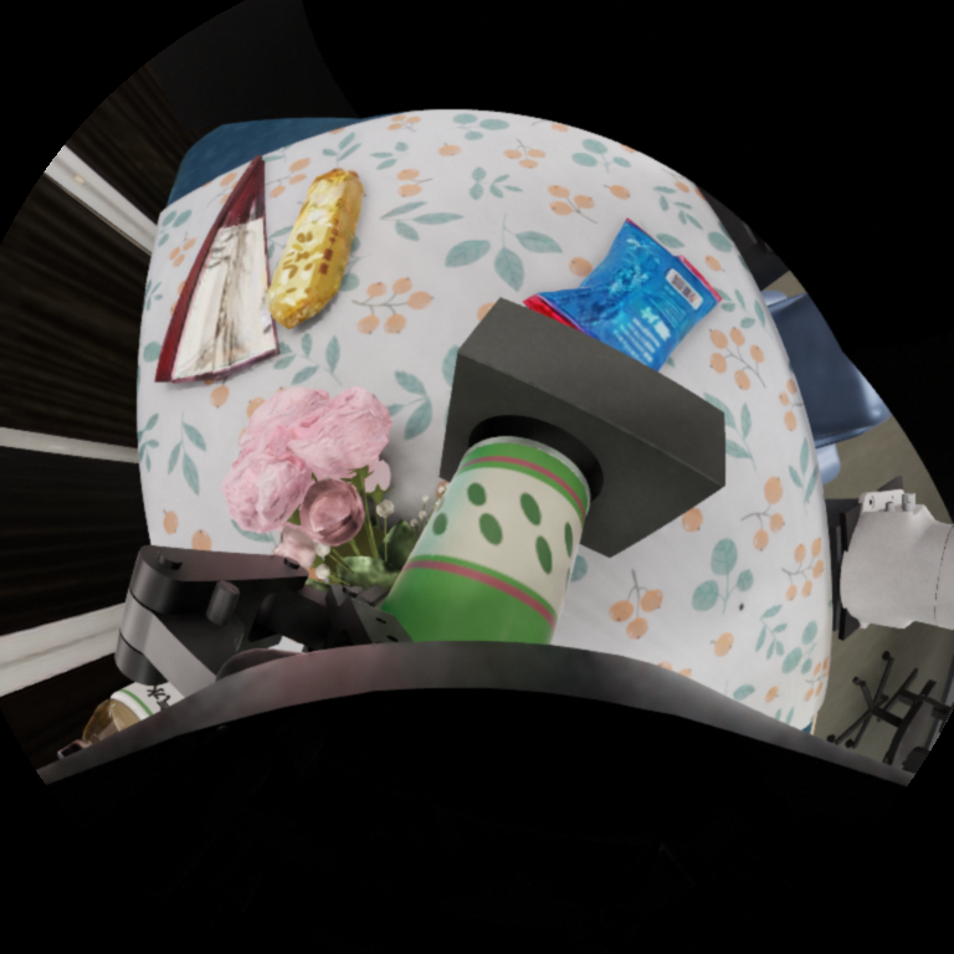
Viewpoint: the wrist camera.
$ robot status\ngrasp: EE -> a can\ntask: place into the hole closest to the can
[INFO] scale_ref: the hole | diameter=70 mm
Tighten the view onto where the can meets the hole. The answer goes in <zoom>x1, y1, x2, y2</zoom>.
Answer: <zoom>350, 280, 710, 640</zoom>
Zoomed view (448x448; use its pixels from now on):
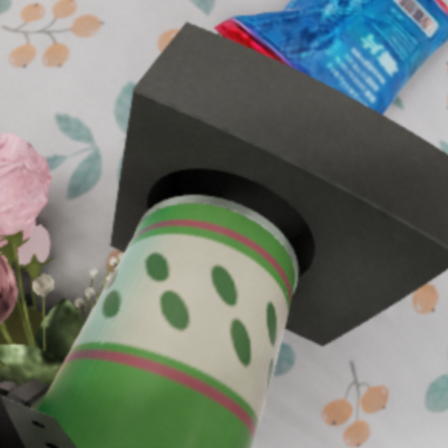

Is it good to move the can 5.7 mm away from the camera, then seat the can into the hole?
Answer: Not yet. That move goes the wrong way. Tilt the can's back end 9 degrees away from the camera, pivoting on its leading end. Shift the can 5.7 mm toward the camera. Then push it straight in.

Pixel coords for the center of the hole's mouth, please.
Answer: (228, 233)

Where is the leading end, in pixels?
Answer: (215, 260)

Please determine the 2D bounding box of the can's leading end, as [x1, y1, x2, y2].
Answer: [137, 194, 298, 312]

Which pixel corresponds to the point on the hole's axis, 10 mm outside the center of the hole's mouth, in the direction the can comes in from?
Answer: (219, 253)

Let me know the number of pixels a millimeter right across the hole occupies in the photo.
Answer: 2.5

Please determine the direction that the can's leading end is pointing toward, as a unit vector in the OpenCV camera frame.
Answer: [0.36, -0.70, 0.61]

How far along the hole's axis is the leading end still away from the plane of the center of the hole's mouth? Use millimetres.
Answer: 10.3 mm

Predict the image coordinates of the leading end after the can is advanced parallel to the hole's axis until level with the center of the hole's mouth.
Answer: (223, 240)
